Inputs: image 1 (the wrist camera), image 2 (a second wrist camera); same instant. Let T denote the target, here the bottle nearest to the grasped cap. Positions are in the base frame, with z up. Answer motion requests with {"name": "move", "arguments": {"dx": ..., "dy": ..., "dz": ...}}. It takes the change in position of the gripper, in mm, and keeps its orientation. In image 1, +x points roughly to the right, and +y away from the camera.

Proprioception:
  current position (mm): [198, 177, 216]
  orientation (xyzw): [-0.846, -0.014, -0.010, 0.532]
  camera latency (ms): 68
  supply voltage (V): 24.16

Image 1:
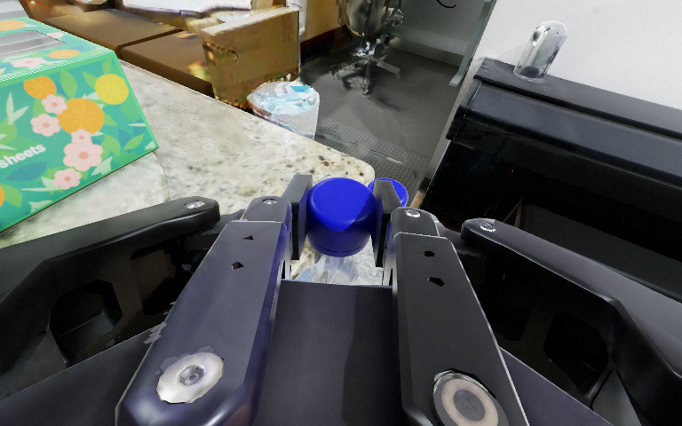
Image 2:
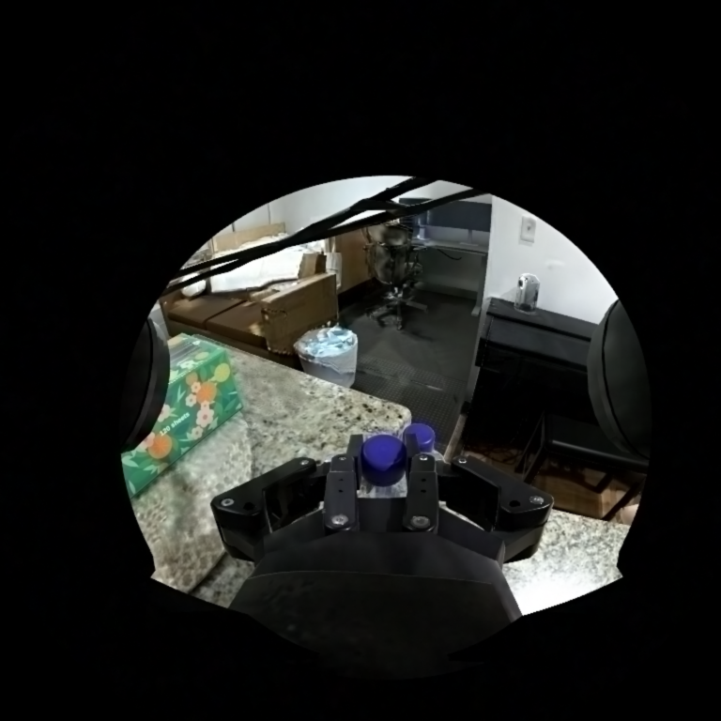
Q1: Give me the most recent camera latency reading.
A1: 68 ms
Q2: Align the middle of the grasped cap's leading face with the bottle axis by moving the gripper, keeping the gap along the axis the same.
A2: {"name": "move", "arguments": {"dx": 2, "dy": -3, "dz": 0}}
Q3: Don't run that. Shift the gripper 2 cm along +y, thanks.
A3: {"name": "move", "arguments": {"dx": 0, "dy": 20, "dz": 0}}
